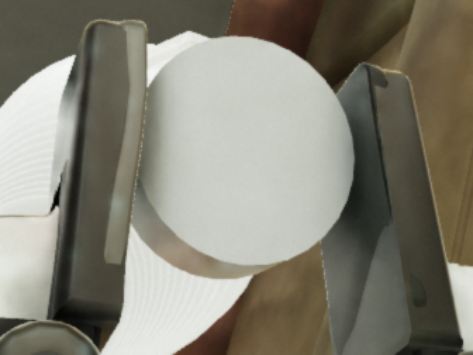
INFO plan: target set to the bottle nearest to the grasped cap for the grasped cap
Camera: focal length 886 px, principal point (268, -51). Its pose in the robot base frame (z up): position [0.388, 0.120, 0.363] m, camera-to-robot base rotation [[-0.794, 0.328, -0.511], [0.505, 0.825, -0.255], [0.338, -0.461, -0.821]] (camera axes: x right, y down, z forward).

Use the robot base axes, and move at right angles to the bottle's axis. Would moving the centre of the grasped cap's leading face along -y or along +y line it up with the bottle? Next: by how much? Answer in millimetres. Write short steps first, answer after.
Move right ≈ -2.8 mm, along [-0.84, 0.54, 0.00]
Move down in the image ≈ -8.9 mm, along [0.54, 0.84, 0.00]
y: -2.8 × 0.54 + -8.9 × 0.84 = -9.0 mm
Final answer: 9.0 mm -y
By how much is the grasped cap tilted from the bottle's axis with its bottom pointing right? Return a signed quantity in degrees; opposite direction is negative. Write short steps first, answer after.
Bottom at (221, 167)
10 mm back along its center line: (243, 148)
If it were straight, that would be at (243, 147)
The difference has a component of 0.4 px left
At about 7.36 px/mm, that's 0.4 / 7.36 = 0.1 mm
Its upper end leans asin(0.1 / 10) = 1° that way, so its bottom points right
Final answer: 1
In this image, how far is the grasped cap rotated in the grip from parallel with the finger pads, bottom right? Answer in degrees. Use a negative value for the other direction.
0
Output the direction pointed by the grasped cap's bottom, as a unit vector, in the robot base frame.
[-0.01, 0.00, -1.00]
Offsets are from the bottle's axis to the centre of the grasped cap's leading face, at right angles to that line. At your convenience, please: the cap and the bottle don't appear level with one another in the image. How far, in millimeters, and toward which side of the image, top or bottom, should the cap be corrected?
Toward the top, 8.9 mm
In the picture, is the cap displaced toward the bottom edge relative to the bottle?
Yes
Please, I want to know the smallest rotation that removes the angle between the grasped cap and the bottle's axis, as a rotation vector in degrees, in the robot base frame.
[0, -1, 0]
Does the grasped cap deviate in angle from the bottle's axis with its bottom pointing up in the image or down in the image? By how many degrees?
1° up
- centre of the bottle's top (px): (199, 109)
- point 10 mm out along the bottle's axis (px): (219, 86)
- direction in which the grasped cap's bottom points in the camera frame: [-0.33, 0.45, 0.83]
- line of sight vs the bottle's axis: 24°
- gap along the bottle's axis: 2.8 mm
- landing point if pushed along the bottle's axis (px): (215, 172)
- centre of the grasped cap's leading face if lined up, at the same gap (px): (204, 103)
